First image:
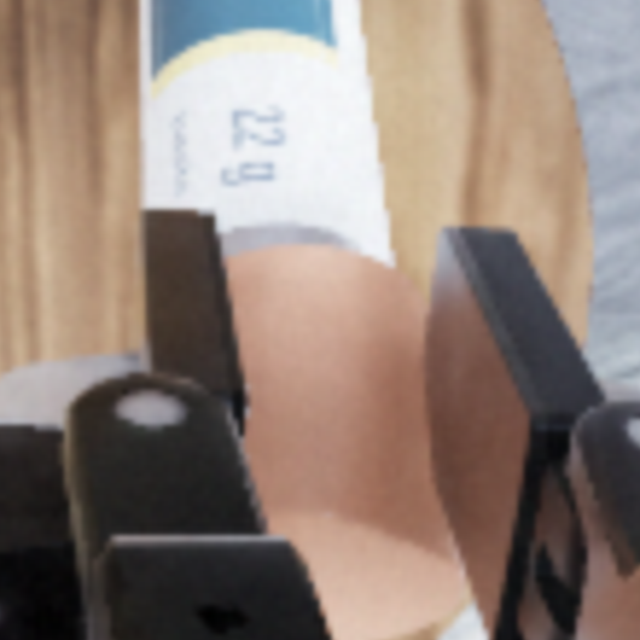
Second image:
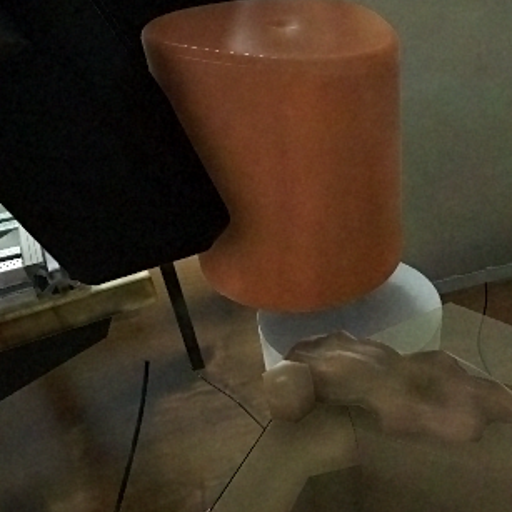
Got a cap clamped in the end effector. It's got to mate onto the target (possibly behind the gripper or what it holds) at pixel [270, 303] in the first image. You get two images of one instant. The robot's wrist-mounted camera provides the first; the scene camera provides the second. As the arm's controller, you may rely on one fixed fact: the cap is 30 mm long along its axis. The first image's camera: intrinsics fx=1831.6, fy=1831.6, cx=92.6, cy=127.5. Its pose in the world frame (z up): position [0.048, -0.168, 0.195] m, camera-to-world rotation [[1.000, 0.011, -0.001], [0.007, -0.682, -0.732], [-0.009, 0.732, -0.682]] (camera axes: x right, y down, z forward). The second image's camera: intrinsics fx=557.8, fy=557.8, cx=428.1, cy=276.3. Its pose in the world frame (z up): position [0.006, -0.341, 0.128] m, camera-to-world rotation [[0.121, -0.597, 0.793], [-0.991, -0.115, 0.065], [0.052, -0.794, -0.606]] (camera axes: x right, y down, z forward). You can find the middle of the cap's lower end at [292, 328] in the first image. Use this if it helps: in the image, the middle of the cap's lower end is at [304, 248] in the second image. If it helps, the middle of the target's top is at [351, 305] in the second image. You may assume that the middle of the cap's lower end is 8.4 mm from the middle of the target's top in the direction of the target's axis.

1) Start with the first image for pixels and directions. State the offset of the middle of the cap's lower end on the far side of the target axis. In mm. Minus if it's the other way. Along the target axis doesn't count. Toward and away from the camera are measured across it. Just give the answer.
-6.6
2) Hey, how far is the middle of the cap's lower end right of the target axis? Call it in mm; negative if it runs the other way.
+2.1
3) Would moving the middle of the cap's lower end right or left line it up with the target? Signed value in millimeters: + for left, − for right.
+2.1
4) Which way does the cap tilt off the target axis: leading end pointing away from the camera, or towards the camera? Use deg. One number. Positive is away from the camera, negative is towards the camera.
0
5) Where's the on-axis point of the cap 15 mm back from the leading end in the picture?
[301, 454]
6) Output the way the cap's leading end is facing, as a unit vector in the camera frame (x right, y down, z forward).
[0.02, -0.74, 0.68]
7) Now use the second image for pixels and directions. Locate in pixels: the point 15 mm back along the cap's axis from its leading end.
[294, 149]
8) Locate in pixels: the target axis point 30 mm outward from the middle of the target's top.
[343, 105]
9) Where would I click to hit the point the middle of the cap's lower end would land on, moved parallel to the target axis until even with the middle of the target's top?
[309, 294]
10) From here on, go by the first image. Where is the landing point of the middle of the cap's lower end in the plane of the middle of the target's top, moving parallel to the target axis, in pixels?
[287, 263]
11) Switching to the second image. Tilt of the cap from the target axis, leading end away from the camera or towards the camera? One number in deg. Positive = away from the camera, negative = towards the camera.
+1
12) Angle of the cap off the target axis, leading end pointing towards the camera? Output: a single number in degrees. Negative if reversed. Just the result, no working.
-1
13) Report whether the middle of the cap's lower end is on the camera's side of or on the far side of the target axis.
Far side
